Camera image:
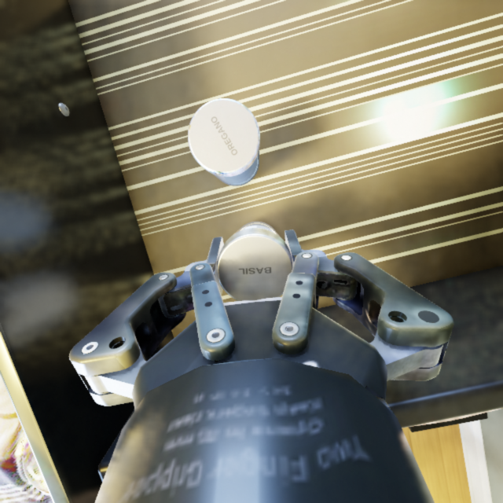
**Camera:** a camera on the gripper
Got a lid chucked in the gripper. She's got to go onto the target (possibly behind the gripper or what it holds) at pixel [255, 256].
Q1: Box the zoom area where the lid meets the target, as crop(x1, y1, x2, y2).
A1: crop(180, 180, 310, 310)
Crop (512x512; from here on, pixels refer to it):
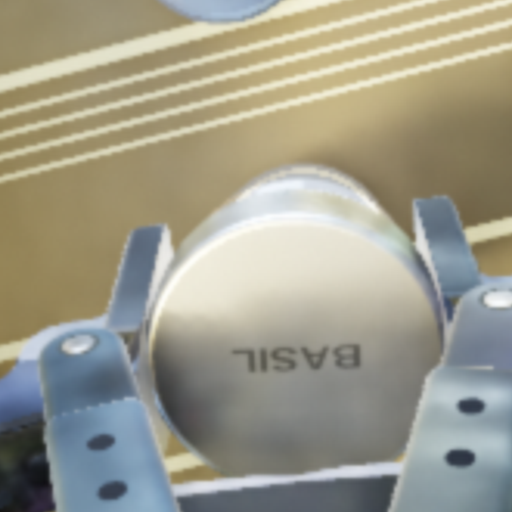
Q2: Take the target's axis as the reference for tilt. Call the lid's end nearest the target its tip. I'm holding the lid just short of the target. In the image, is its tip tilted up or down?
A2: Up
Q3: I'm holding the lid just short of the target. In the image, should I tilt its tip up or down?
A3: Down
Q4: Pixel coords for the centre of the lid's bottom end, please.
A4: (297, 325)
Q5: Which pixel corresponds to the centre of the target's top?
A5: (298, 302)
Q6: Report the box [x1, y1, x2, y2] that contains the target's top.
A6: [181, 184, 417, 416]
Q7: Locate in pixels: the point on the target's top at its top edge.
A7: (299, 181)
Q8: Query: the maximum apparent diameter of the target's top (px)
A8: 239
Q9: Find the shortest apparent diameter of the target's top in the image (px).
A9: 232
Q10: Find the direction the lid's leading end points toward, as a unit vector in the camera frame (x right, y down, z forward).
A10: [0.03, -0.35, 0.94]
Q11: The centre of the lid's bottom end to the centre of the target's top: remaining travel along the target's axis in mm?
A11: Hard to tell from nearly end-on: roughly 14 to 34 mm. A look from the side would settle it.
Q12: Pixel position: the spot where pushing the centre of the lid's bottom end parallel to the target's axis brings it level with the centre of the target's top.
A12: (299, 302)
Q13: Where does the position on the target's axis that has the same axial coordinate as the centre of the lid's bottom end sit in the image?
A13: (296, 325)
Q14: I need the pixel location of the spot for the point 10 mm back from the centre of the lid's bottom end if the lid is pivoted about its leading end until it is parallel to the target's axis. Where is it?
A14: (296, 338)
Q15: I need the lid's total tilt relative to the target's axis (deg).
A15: 12
